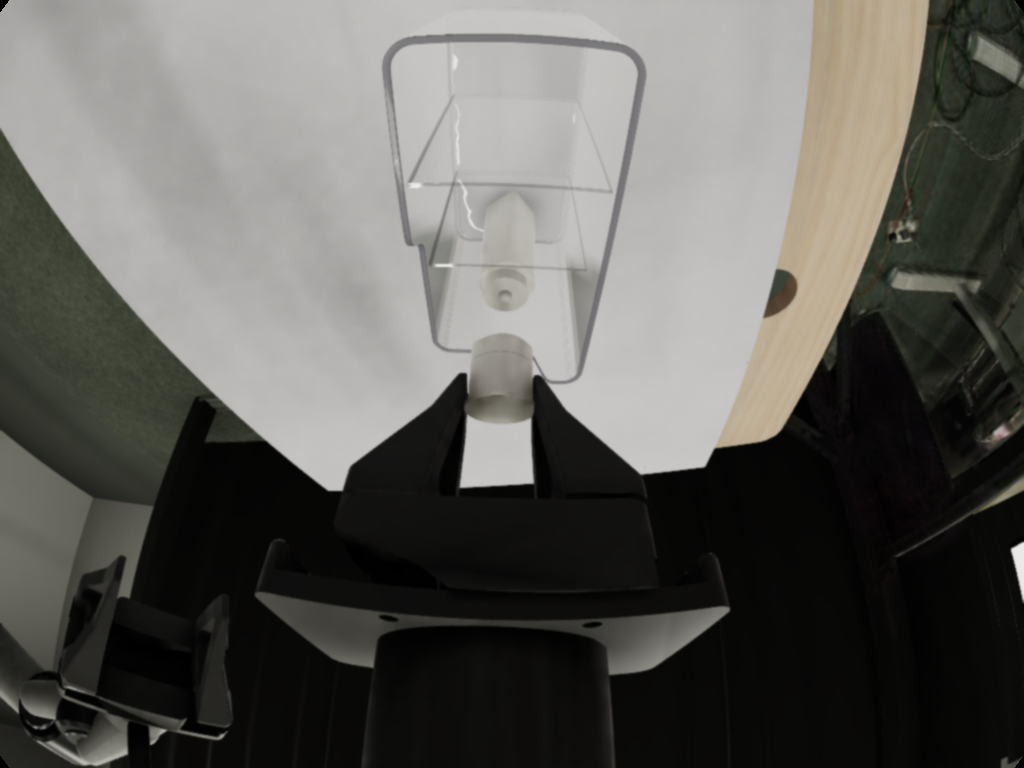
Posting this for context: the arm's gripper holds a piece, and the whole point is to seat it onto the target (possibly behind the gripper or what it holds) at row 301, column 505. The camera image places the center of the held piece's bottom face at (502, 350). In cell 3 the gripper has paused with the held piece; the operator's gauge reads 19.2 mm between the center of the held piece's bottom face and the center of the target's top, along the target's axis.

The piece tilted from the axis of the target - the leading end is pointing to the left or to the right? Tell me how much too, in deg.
left, 0.4°
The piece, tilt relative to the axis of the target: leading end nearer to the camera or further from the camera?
nearer
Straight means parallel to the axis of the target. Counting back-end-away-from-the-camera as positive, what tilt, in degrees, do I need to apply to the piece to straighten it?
-9.6 degrees
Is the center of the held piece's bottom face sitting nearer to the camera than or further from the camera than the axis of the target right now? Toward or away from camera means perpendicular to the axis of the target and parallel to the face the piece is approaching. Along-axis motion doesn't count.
further
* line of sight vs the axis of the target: 42.8°
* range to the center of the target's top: 18.0 cm
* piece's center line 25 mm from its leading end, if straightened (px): (499, 402)
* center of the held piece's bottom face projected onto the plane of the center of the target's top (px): (503, 316)
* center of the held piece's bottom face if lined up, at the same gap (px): (503, 335)
